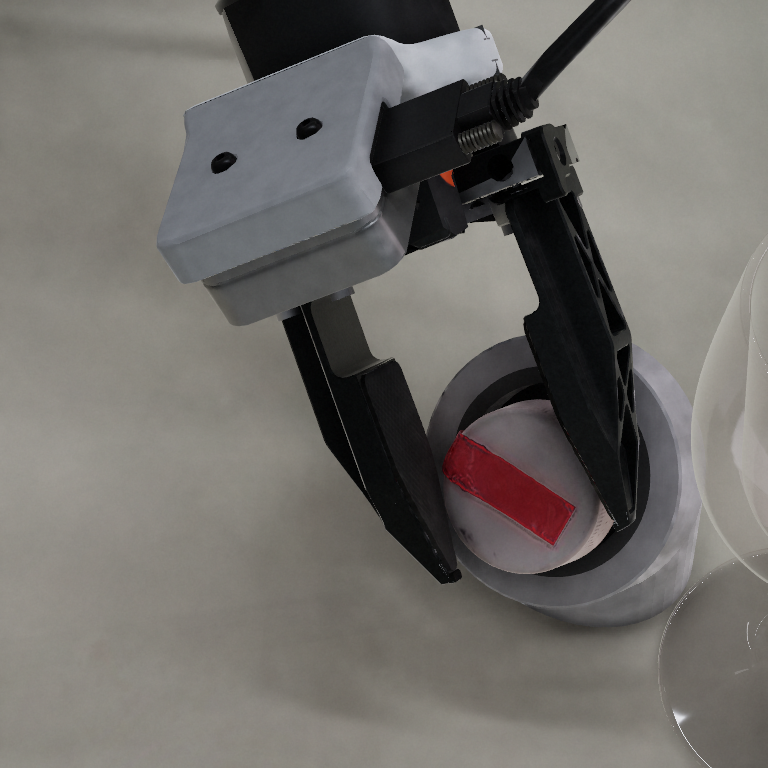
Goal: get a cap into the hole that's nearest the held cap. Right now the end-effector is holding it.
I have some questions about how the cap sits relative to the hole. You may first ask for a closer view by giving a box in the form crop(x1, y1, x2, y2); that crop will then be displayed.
crop(370, 370, 730, 730)
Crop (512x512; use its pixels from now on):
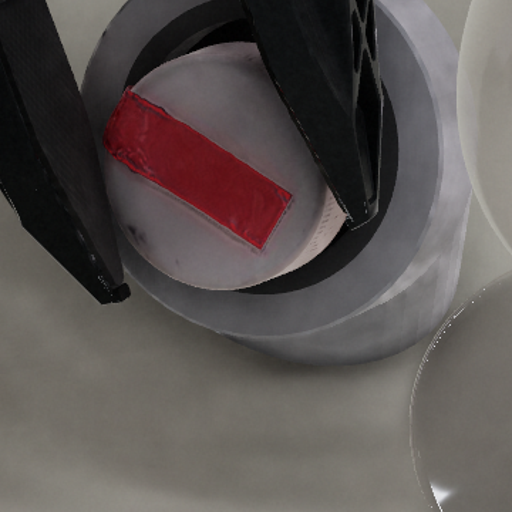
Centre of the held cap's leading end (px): [244, 160]
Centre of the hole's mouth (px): [254, 144]
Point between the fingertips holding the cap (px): [238, 262]
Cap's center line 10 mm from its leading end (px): [222, 169]
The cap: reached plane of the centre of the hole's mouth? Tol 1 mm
No
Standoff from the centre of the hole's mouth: 8 mm
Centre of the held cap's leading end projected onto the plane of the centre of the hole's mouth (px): [261, 155]
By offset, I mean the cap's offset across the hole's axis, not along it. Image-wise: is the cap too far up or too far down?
Too far down
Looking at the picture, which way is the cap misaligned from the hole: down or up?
Down
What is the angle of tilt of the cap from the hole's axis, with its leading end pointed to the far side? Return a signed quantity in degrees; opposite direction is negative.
0.1
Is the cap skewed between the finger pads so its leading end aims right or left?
Right
